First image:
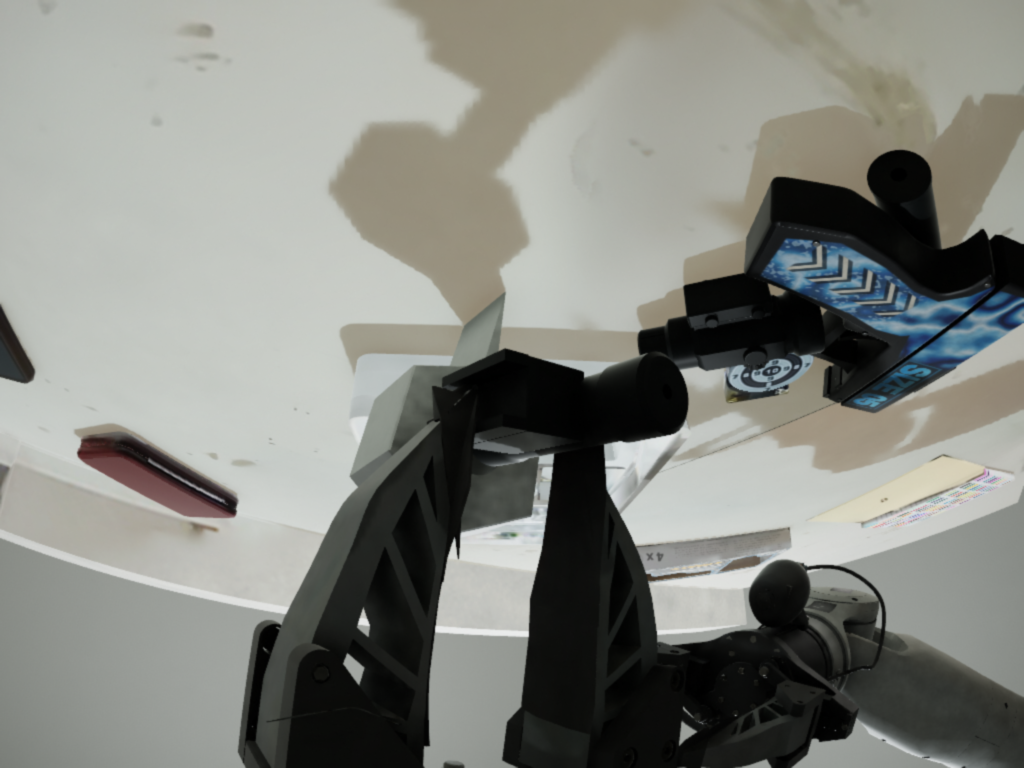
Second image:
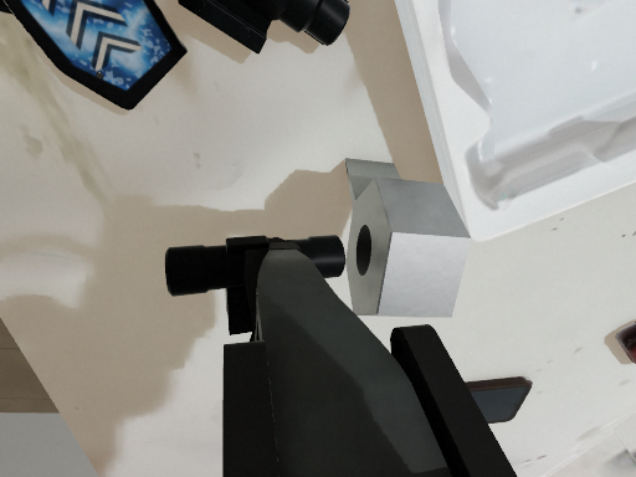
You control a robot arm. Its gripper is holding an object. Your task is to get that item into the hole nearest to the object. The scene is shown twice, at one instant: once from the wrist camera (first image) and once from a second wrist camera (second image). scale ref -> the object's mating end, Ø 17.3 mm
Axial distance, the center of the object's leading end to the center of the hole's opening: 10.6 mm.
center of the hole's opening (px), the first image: [474, 442]
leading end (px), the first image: [490, 436]
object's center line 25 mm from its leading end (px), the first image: [545, 423]
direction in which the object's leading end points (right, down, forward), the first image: [-0.59, 0.22, 0.78]
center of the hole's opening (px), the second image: [363, 250]
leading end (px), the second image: [338, 255]
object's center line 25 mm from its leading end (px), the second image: [278, 261]
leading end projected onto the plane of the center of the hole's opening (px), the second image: [363, 257]
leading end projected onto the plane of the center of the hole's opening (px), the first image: [469, 448]

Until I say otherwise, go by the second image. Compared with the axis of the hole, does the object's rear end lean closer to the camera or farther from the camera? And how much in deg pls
8 degrees closer

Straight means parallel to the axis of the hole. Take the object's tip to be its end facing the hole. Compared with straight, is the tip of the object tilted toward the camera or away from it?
The tip is tilted 8° away from the camera.

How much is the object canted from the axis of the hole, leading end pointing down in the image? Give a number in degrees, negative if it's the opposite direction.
-8

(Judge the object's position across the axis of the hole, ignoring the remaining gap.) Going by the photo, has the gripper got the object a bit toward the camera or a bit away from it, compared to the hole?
A bit toward the camera, 1 mm.

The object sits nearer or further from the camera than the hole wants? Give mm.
Nearer, 1 mm.

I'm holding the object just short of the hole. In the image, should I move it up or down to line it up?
up

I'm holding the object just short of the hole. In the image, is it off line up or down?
down

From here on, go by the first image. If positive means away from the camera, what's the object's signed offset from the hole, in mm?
-3 mm

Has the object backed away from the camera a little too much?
No
